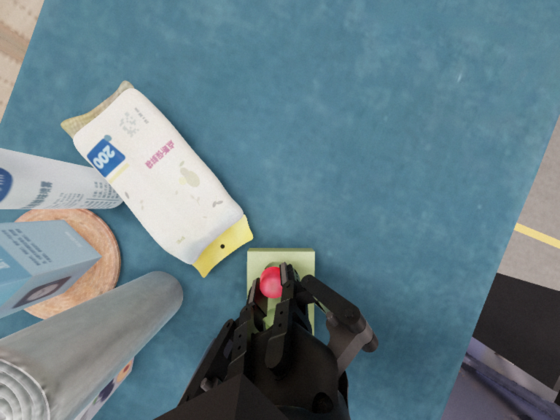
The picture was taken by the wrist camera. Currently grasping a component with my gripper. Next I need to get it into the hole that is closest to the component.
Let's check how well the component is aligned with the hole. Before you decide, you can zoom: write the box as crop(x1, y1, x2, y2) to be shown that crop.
crop(230, 210, 330, 310)
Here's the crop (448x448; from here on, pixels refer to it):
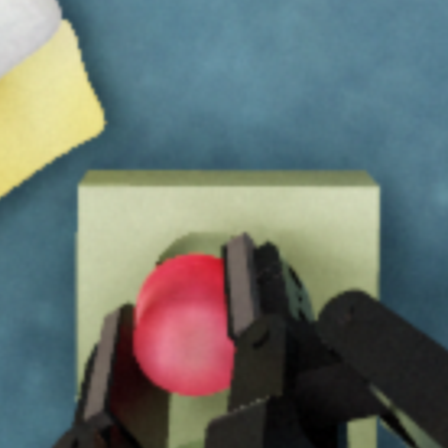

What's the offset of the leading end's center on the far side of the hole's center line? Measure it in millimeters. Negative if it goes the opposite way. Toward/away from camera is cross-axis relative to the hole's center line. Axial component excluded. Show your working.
Leading end at [195, 306], hole at [208, 287]
Gap along the axis ≈ 17.6 mm
Pushed straight in, it lands at [197, 279]
Its miss has a component of 8.1 px nearer to the camera
Scale that way ≈ 3.55 px/mm
Offset = 8.1 / 3.55 = 2.3 mm
Final answer: -2.3

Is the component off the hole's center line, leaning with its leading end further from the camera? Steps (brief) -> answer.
Leading end at [195, 306]
10 mm back along its center line: [195, 332]
If it were straight, that would be at [194, 323]
The difference has a component of 9.4 px further from the camera
At about 4.08 px/mm, that's 9.4 / 4.08 = 2.3 mm
Its back end leans asin(2.3 / 10) = 13° that way, so its leading end points nearer to the camera
Final answer: No
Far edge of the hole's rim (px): [206, 344]
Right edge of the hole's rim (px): [265, 289]
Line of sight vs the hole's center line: 22 degrees
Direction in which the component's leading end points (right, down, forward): [-0.03, -0.25, 0.97]
